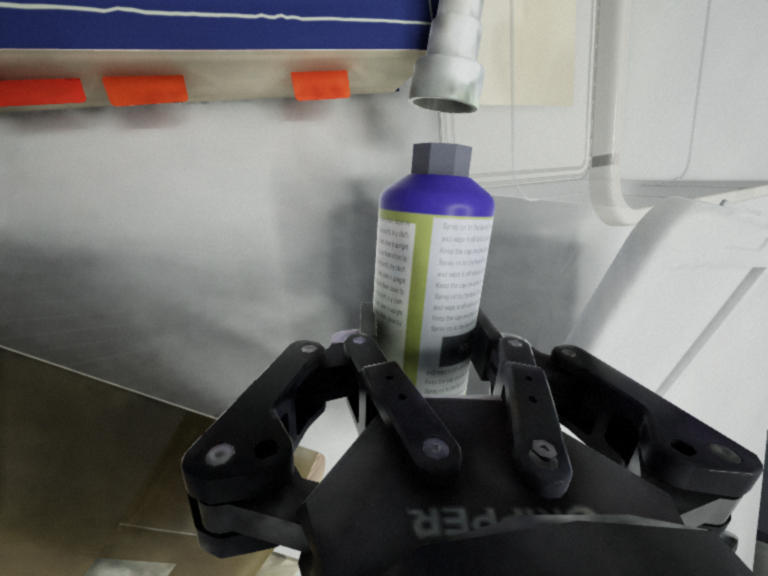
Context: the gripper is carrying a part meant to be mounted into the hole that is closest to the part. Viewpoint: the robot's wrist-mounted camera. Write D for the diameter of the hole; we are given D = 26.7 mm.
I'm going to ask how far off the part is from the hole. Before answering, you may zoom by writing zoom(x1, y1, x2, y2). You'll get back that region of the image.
zoom(330, 60, 630, 360)
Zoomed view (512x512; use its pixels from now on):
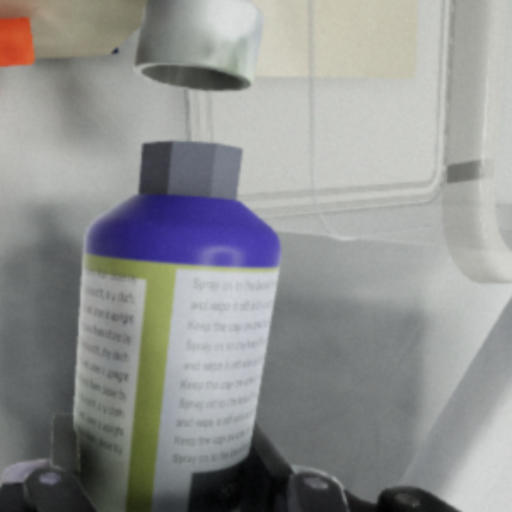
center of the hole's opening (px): (192, 78)
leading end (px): (191, 148)
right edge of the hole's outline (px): (244, 84)
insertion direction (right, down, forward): [0.14, -0.93, -0.34]
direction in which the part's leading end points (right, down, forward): [0.06, -0.95, -0.30]
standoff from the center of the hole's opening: 17.8 mm
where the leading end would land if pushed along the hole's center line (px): (206, 67)
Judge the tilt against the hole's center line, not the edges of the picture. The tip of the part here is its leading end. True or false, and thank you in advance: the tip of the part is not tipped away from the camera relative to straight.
False
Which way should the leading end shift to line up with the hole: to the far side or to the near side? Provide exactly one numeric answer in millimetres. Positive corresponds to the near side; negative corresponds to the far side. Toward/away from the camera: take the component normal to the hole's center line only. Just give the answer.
-14.1
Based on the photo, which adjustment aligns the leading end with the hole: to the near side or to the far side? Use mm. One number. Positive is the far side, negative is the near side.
14.1
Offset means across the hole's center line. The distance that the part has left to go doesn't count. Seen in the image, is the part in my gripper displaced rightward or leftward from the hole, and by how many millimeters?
Rightward, 2.9 mm
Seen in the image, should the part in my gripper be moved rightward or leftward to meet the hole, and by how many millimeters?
Leftward, 2.9 mm
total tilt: 5°
